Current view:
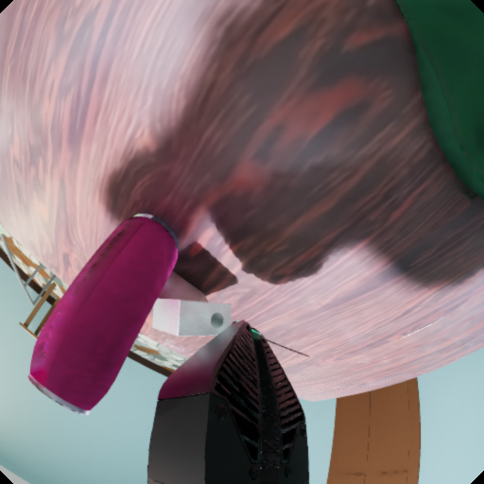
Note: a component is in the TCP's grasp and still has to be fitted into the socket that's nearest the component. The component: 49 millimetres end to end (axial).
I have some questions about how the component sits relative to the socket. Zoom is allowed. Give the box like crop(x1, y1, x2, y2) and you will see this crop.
crop(200, 270, 310, 380)
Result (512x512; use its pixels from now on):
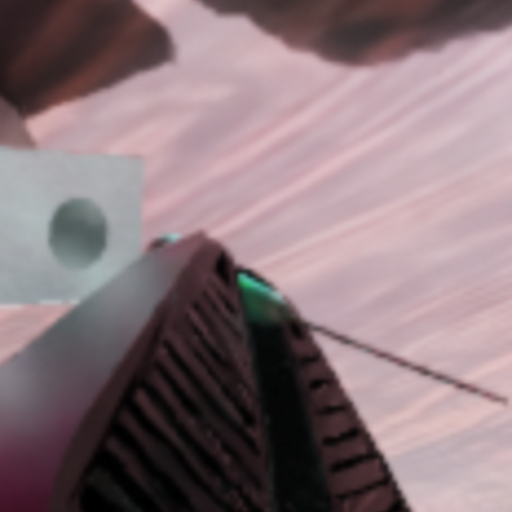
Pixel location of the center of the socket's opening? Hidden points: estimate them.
(79, 234)
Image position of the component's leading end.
(163, 261)
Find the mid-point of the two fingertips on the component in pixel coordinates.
(206, 262)
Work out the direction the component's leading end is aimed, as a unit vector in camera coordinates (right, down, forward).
[-0.58, 0.03, 0.81]
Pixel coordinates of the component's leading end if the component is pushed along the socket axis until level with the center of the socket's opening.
(109, 254)
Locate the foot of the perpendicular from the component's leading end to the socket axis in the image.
(133, 240)
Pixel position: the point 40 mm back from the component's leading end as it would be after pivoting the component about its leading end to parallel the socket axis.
(463, 286)
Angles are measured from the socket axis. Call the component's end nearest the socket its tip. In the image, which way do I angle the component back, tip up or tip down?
Tip down
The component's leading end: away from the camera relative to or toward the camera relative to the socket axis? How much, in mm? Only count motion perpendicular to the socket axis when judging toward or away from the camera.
away, 5.0 mm
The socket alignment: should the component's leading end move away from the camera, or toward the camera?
toward
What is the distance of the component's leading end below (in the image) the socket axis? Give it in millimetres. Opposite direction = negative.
2.0
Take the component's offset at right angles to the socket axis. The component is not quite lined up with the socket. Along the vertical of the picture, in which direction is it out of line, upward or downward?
Downward
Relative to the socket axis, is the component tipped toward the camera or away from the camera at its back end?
toward
